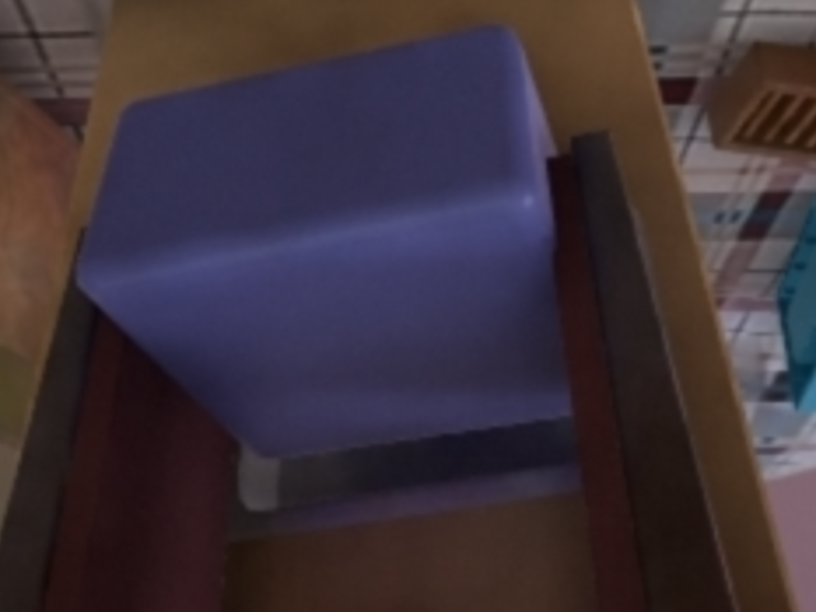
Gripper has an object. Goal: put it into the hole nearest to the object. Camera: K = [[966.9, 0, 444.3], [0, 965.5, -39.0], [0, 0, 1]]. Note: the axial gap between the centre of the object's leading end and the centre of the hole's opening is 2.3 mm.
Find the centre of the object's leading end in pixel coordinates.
[427, 351]

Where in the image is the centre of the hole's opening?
[428, 361]

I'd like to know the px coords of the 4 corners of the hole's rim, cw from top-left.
[251, 289], [603, 223], [648, 451], [236, 514]

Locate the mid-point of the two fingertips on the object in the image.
[374, 246]

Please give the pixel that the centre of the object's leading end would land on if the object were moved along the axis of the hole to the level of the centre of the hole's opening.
[433, 358]

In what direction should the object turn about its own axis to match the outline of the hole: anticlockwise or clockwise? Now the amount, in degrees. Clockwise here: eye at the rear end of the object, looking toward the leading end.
anticlockwise, 1°

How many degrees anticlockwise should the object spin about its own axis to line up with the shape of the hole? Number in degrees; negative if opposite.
1

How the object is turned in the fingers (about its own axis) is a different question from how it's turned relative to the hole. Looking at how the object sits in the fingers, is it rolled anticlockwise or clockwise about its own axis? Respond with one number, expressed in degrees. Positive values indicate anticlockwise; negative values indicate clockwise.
0

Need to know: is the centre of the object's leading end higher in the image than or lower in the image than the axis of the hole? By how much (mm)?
higher, 0.3 mm

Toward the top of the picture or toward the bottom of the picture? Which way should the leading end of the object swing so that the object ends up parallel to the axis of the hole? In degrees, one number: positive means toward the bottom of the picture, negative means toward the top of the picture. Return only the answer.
-6

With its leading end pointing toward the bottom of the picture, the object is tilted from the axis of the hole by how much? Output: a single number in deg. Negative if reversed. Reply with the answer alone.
6

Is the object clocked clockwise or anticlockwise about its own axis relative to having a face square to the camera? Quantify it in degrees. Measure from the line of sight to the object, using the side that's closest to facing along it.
clockwise, 29°

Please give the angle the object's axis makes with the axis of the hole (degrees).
6°
